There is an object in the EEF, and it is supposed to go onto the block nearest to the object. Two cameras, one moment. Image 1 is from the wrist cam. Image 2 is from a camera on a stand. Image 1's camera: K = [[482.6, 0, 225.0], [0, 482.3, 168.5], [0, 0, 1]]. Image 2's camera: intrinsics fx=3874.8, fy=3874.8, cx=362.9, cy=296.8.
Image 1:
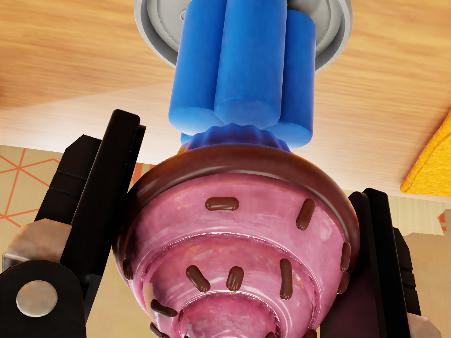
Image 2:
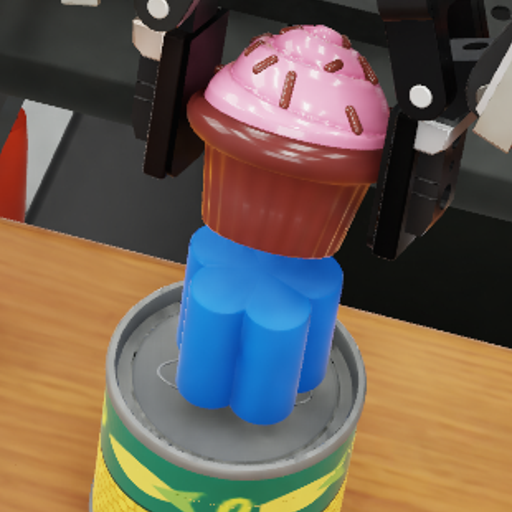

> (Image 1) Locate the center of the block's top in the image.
[237, 136]
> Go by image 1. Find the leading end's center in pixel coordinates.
[234, 177]
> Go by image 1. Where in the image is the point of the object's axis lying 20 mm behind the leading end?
[235, 231]
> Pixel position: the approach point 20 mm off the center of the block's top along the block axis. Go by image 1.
[230, 207]
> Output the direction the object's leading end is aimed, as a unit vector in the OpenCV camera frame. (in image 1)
[0.01, -0.58, 0.82]
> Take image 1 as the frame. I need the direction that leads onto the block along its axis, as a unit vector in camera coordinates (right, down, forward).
[0.10, -0.92, 0.38]
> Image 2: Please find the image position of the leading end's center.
[269, 235]
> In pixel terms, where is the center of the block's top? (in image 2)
[262, 268]
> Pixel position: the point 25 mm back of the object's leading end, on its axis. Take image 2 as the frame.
[294, 135]
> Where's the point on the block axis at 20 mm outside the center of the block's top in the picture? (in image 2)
[271, 211]
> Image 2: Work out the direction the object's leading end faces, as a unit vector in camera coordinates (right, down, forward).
[-0.25, 0.93, 0.26]
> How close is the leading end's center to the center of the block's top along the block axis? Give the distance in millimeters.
12 mm
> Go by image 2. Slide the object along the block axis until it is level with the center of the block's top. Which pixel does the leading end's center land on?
[263, 268]
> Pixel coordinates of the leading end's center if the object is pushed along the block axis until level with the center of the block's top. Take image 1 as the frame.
[238, 136]
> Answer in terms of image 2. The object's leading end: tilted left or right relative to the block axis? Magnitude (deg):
5.0° left
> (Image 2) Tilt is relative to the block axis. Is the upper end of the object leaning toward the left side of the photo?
No
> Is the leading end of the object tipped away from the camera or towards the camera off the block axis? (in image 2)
towards
